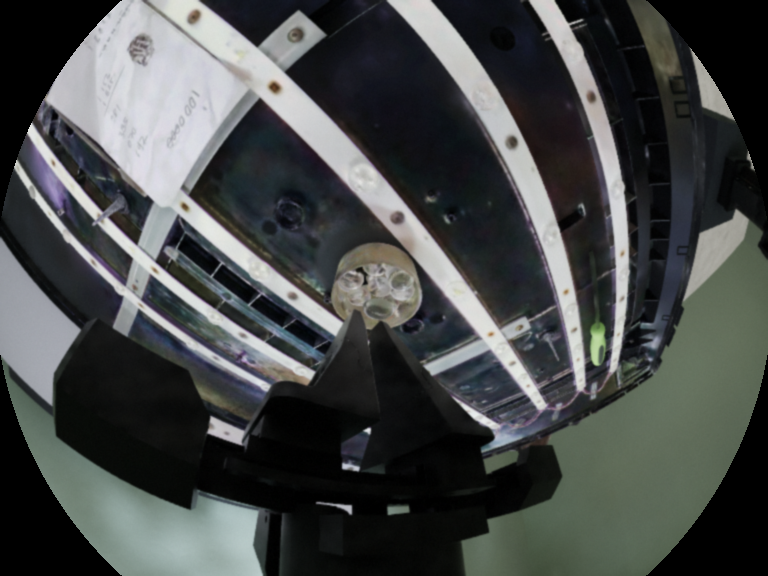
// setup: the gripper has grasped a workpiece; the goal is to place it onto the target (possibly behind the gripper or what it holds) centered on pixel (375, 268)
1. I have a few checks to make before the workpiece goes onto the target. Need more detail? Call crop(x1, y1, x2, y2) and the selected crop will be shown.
crop(320, 230, 430, 340)
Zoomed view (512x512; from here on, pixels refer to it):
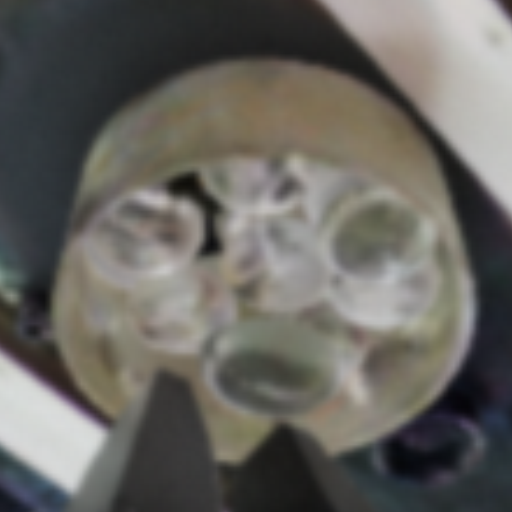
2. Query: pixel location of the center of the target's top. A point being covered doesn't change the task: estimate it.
(260, 179)
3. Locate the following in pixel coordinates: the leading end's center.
(272, 359)
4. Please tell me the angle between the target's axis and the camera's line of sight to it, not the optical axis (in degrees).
37°
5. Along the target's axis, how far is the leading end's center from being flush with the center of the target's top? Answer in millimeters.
32.0 mm
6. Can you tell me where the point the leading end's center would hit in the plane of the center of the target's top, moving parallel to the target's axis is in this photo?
(267, 179)
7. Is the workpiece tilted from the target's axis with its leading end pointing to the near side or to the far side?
near side
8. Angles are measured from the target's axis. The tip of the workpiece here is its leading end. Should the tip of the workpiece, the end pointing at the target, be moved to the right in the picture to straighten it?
No
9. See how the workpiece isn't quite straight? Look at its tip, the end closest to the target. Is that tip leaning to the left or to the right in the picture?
Right
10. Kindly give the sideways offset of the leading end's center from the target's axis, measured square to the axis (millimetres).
0.9 mm
